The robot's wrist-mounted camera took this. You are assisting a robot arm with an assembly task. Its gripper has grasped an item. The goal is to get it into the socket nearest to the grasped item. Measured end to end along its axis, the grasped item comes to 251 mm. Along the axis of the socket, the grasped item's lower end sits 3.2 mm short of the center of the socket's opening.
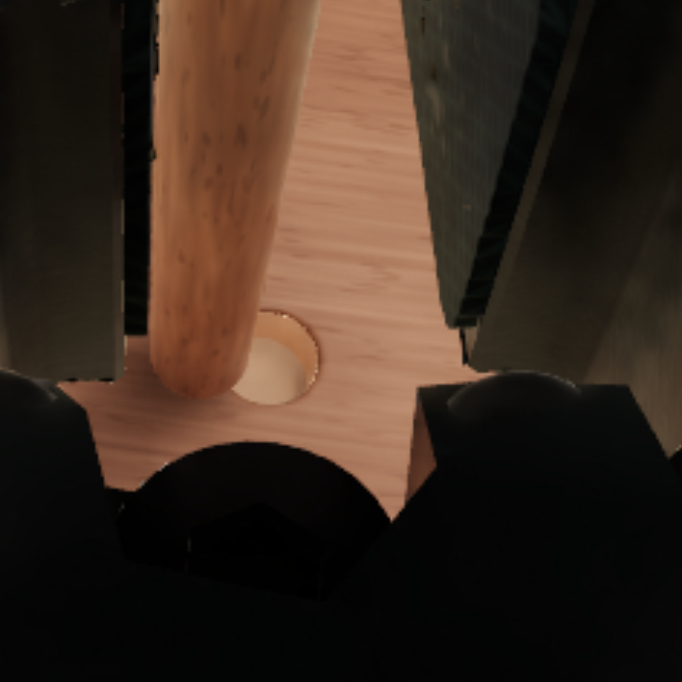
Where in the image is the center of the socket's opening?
x=269, y=355
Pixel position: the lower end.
x=199, y=353
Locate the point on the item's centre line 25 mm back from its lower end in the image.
x=206, y=295
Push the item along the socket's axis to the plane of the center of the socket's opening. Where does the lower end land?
x=196, y=362
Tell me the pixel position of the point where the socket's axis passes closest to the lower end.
x=272, y=347
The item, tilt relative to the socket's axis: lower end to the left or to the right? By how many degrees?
3° right
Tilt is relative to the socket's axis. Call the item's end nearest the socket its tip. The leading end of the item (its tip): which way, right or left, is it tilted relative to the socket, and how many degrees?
Right, 3°
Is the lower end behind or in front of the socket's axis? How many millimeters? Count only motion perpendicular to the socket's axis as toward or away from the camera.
4 mm in front
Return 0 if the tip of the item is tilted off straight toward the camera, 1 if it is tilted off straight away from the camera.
1
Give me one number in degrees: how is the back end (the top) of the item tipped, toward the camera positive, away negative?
+6°
